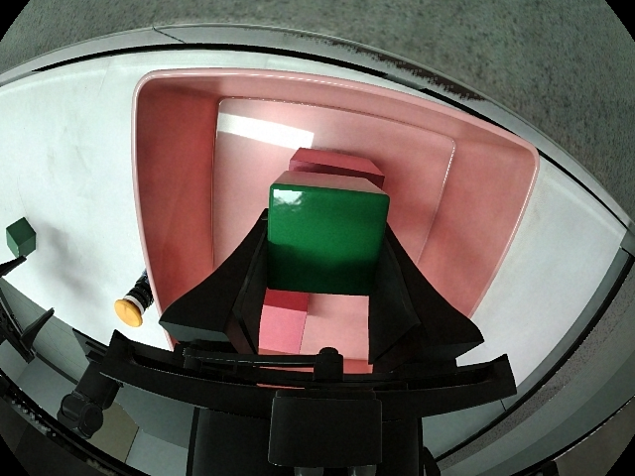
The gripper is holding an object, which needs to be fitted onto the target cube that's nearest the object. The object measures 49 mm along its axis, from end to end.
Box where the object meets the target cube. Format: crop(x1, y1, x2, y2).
crop(200, 90, 400, 290)
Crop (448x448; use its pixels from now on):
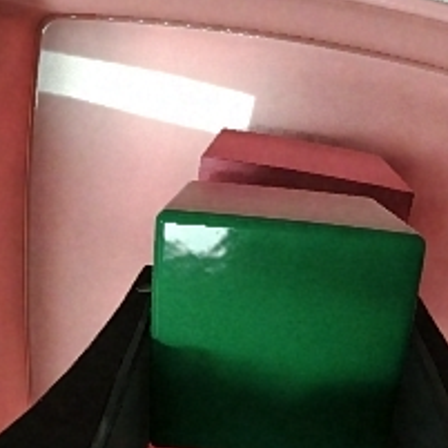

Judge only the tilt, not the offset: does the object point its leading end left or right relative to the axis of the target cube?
Left

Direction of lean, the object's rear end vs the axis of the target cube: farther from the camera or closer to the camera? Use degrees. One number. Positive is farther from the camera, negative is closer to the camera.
-5

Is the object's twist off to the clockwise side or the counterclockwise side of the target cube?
counterclockwise

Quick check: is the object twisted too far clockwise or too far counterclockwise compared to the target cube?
counterclockwise

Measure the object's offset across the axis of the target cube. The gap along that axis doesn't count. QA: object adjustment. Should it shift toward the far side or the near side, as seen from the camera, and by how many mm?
Far side, 3.3 mm

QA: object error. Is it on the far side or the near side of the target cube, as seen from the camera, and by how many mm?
Near side, 3.3 mm

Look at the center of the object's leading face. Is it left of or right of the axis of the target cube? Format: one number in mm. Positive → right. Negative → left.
-5.0

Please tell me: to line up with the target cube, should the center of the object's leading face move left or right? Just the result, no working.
Right
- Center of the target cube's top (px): (290, 272)
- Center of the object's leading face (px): (272, 278)
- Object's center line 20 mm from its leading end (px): (275, 302)
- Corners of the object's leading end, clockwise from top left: (186, 179), (375, 197), (349, 368), (177, 354)
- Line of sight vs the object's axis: 16°
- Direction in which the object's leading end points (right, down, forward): [-0.02, -0.36, 0.93]
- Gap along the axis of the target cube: 12.1 mm
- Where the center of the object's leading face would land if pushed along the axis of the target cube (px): (272, 262)
